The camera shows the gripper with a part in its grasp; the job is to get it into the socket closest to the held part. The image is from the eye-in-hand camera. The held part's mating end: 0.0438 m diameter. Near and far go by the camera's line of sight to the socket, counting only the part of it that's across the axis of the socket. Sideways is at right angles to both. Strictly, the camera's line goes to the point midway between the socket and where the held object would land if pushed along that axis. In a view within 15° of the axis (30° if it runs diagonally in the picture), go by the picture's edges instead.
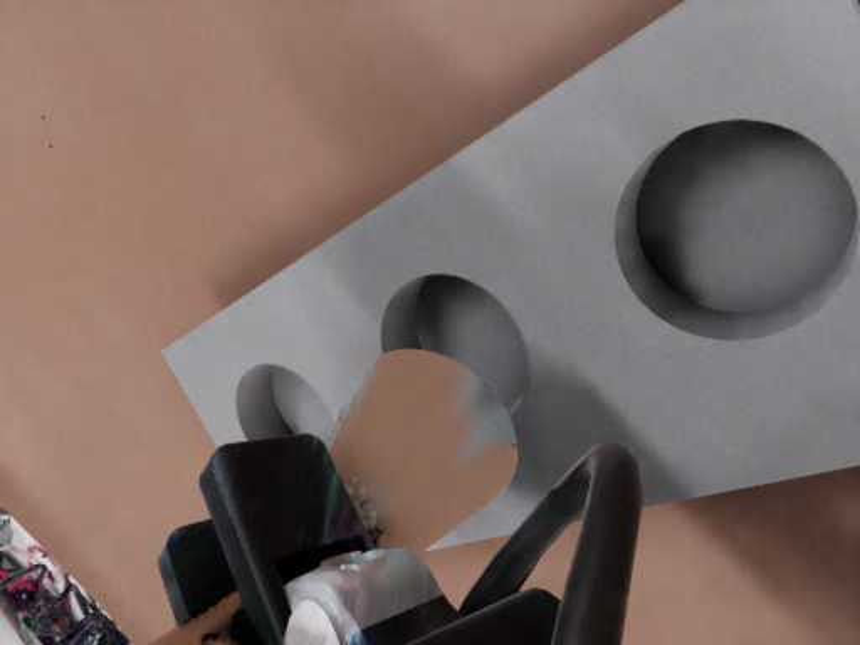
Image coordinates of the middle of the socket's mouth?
(450, 354)

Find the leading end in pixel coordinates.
(429, 432)

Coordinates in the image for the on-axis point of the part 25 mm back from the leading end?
(378, 495)

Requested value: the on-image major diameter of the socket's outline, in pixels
168

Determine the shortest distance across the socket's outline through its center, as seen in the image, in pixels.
133

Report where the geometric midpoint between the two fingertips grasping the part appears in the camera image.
(245, 489)

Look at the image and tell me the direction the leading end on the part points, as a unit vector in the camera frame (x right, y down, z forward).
[0.42, -0.39, 0.82]

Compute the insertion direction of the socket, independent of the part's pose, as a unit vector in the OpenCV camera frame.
[0.50, -0.34, 0.80]

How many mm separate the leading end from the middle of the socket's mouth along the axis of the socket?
27.7 mm

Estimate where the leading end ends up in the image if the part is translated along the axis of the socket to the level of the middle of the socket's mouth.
(480, 384)

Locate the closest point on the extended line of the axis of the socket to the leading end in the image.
(395, 398)

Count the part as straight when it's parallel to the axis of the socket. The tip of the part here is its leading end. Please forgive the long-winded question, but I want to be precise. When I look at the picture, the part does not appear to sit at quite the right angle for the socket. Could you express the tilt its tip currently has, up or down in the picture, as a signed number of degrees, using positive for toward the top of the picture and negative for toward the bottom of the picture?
+5°

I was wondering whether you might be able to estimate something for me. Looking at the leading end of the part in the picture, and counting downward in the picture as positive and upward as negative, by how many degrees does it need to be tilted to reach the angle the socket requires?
+5°

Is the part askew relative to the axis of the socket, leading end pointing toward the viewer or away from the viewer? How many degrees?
1° away

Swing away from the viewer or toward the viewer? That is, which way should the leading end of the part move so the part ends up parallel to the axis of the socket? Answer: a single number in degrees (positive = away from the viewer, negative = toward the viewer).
-1

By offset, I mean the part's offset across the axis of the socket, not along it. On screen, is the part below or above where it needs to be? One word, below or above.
below

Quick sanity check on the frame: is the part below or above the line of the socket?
Below
